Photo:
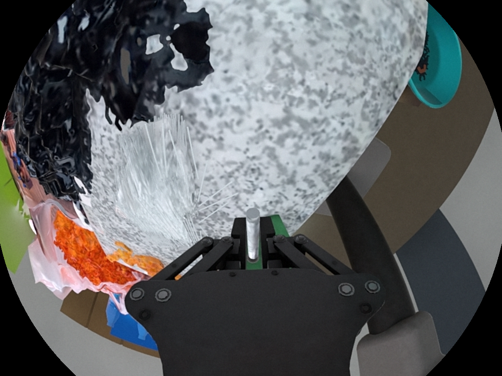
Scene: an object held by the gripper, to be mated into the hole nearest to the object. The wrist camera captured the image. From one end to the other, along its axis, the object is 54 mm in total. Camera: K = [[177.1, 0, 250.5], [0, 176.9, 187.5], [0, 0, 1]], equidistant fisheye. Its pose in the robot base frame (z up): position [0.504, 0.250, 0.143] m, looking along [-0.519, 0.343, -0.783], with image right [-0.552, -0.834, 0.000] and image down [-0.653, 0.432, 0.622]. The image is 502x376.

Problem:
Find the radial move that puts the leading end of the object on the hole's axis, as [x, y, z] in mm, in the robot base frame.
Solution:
[0.2, 0.4, -2.1]
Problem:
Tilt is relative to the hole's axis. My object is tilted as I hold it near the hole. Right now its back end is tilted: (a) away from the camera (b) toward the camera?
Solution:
b
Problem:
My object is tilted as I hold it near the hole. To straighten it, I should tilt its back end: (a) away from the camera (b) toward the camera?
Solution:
a
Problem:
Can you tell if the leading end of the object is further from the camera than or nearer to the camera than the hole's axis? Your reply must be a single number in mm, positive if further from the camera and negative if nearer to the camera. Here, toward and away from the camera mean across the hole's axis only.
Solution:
-2
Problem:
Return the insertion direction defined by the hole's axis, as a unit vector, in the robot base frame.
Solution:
[-0.84, 0.54, 0.00]
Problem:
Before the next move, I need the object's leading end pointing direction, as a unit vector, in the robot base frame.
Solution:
[-0.84, 0.54, -0.08]
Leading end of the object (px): (253, 254)
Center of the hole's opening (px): (252, 257)
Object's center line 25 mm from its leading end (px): (253, 239)
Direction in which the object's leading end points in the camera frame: [0.01, 0.73, 0.68]
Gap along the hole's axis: 9 mm
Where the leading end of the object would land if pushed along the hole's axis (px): (253, 259)
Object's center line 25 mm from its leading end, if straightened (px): (253, 236)
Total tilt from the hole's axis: 5°
